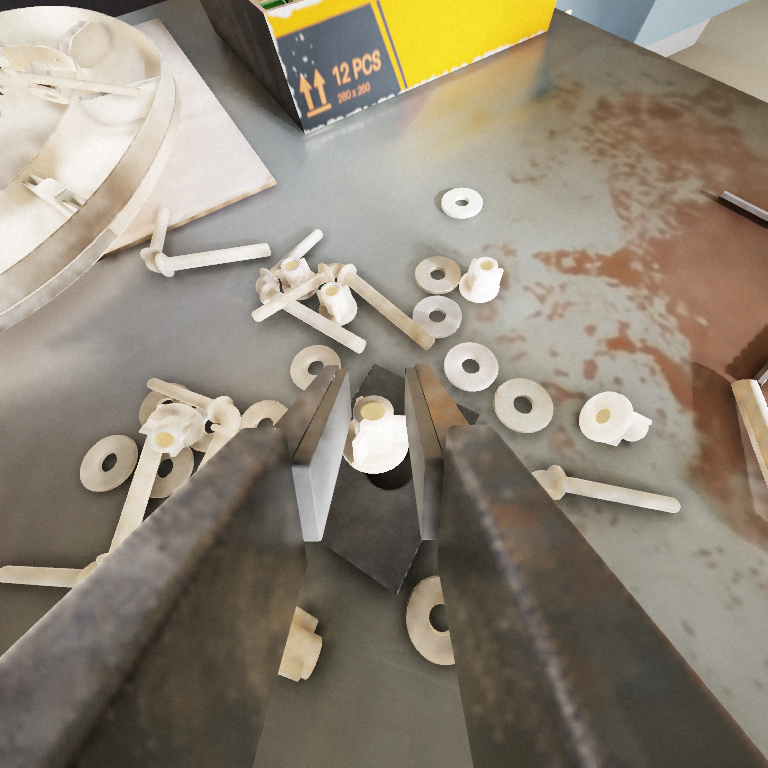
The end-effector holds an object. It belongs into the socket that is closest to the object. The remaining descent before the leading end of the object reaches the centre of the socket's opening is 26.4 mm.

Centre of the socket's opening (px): [388, 460]
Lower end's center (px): [374, 442]
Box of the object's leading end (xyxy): [341, 415, 408, 474]
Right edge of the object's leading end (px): [408, 443]
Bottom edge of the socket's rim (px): [388, 490]
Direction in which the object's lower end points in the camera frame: [0.01, 0.69, 0.72]
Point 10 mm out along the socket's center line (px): [387, 457]
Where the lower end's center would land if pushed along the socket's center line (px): [380, 452]

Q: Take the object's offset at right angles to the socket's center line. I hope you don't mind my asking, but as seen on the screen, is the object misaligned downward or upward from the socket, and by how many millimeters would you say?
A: Upward, 3 mm

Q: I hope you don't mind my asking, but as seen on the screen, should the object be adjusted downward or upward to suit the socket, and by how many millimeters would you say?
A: Downward, 3 mm

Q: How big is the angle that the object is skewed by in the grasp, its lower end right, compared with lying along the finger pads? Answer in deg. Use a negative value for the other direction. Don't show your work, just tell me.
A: -1

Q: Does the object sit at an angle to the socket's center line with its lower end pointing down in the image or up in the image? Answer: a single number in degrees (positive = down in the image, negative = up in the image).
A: 22

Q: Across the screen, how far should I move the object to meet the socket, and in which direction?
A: 3 mm to the right

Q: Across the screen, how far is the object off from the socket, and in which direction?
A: 3 mm to the left
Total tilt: 22°
